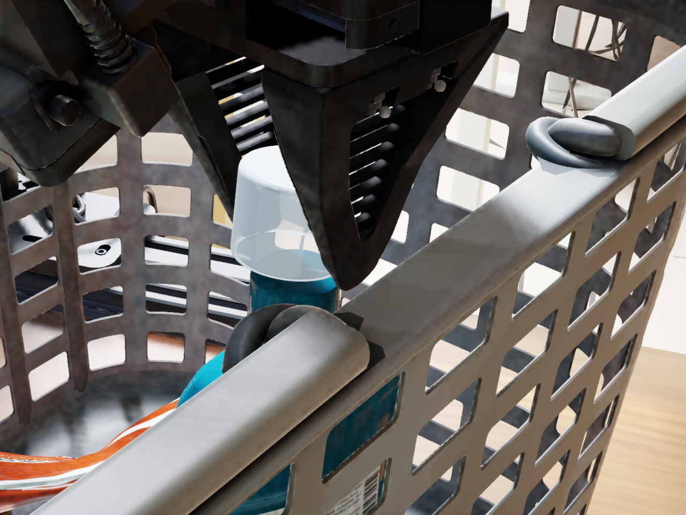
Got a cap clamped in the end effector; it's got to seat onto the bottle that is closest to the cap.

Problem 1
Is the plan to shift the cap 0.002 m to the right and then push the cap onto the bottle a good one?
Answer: No. Swing the cap's upper end 5° to the left and 5° toward the viewer, pivoting on its bottom. Then make that move, and push it straight on.
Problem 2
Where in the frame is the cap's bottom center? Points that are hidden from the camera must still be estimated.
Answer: [288, 255]
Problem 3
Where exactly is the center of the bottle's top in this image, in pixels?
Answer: [296, 269]
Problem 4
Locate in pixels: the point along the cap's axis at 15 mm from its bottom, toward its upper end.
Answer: [295, 206]
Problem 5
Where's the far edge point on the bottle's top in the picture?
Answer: [297, 246]
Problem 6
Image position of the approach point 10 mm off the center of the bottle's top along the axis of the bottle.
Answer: [297, 239]
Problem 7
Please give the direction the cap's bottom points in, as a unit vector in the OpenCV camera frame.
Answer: [-0.13, 0.89, 0.43]
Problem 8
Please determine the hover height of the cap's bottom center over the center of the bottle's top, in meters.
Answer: 0.005 m
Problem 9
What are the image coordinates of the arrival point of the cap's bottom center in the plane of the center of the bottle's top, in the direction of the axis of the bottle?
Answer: [288, 270]
